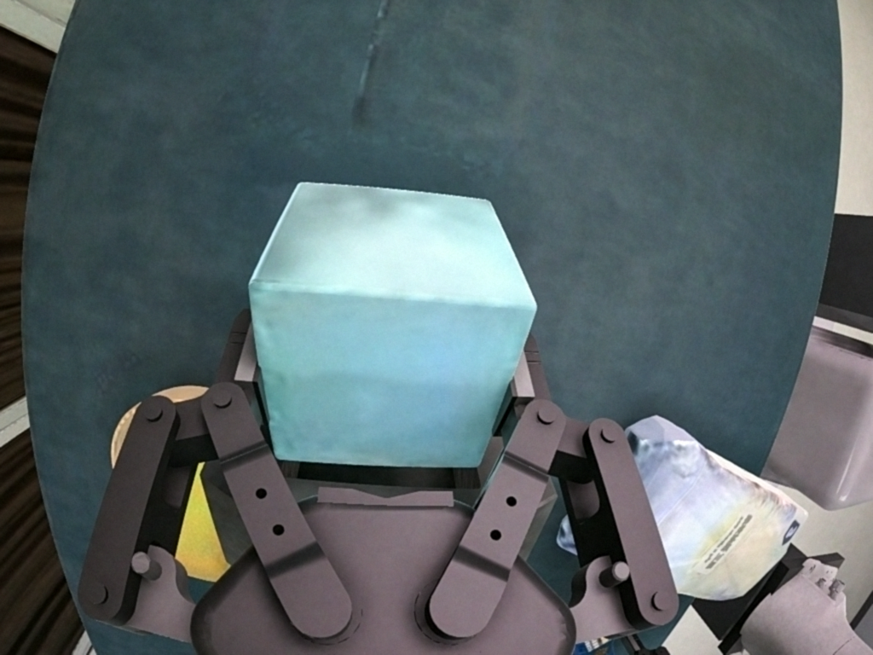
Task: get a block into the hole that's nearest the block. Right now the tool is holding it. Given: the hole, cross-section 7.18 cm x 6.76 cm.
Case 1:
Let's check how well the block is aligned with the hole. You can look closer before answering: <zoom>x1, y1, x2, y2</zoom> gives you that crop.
<zoom>190, 120, 590, 520</zoom>
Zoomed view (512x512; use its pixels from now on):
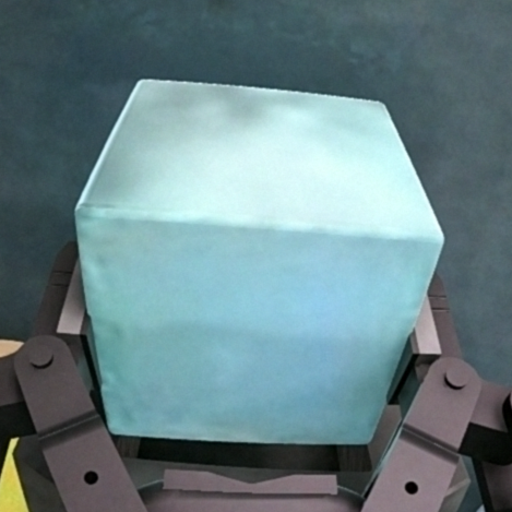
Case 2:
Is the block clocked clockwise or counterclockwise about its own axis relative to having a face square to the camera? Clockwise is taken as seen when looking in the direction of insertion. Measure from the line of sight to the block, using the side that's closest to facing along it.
counterclockwise
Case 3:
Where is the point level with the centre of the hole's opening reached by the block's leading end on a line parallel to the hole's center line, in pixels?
(238, 387)
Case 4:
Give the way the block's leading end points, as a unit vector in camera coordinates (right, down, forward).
[-0.15, 0.78, 0.61]
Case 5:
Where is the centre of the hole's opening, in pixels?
(245, 389)
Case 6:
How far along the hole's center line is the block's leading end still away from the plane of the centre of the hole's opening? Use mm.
13.8 mm
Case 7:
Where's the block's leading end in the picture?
(241, 352)
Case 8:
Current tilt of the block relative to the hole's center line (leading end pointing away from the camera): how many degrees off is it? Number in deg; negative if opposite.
11
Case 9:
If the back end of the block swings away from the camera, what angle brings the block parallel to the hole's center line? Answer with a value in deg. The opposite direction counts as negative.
11
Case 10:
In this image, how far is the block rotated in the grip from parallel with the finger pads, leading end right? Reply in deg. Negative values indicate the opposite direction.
0
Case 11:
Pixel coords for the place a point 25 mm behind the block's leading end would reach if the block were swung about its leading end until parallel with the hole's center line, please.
(248, 281)
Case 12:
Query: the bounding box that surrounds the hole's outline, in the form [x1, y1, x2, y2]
[114, 321, 373, 471]
